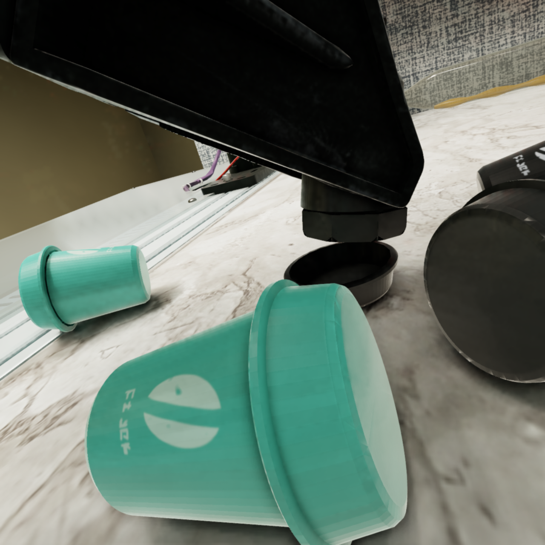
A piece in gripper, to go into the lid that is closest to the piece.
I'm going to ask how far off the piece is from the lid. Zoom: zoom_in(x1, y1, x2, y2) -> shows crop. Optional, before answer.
zoom_in(210, 110, 480, 380)
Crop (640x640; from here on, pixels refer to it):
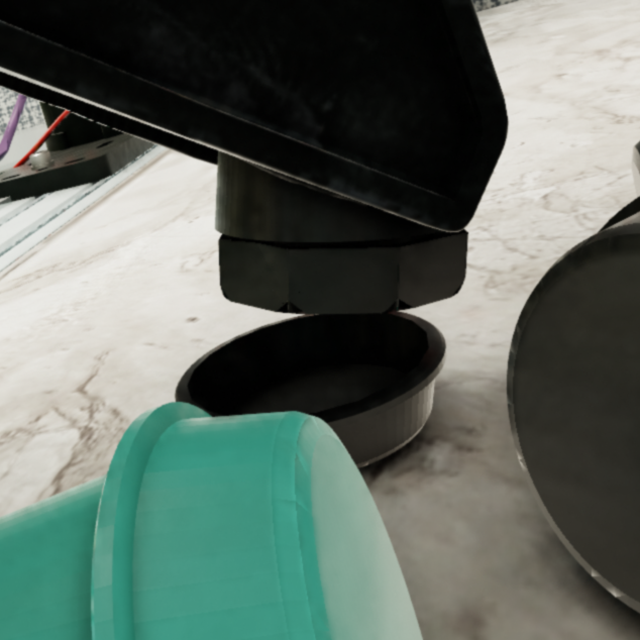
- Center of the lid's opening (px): (303, 360)
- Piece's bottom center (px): (338, 285)
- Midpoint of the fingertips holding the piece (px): (436, 94)
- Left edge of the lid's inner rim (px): (187, 384)
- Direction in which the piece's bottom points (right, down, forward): [0.07, 0.94, 0.32]
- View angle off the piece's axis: 77 degrees
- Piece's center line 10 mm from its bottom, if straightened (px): (323, 210)
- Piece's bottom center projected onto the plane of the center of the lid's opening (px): (351, 353)
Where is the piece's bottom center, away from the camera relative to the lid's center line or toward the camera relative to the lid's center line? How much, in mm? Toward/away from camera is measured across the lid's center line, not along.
Toward, 1.2 mm
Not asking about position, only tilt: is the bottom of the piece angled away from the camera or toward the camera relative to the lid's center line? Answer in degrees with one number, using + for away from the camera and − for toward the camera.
-6
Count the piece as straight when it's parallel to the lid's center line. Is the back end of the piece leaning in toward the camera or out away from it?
away
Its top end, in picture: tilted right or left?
right
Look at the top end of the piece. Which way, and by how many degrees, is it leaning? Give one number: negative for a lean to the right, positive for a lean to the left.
-11°
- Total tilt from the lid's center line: 13 degrees
